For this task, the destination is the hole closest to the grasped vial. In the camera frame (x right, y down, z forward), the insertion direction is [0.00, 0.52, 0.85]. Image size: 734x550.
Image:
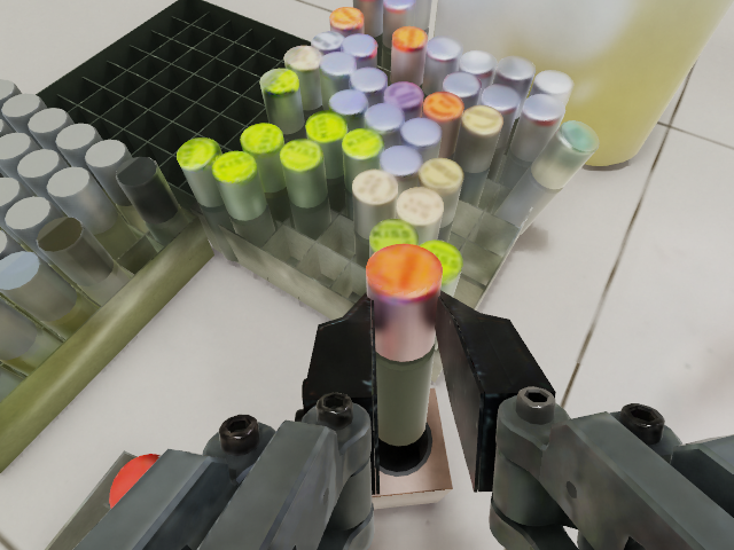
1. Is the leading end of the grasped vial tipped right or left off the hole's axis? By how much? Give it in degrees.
1° right

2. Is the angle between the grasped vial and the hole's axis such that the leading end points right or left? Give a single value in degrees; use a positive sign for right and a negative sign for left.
1

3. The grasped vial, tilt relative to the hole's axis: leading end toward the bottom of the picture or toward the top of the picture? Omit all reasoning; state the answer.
Down

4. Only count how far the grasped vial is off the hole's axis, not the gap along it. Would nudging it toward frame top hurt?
Yes

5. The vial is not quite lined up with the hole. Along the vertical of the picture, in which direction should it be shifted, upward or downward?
Downward
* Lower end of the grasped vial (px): (398, 422)
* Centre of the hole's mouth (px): (397, 438)
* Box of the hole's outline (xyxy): [366, 407, 428, 471]
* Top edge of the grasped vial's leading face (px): (397, 399)
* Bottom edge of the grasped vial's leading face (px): (399, 448)
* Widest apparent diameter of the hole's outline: 65 px
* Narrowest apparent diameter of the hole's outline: 61 px
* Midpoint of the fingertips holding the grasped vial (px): (402, 298)
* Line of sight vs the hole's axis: 13°

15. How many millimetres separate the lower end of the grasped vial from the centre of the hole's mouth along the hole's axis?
Can't tell exactly when looking along the axis: roughly 0 to 14 mm. A look from the side would settle it.
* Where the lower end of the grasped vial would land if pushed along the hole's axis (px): (397, 428)
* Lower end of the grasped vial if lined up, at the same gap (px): (398, 433)
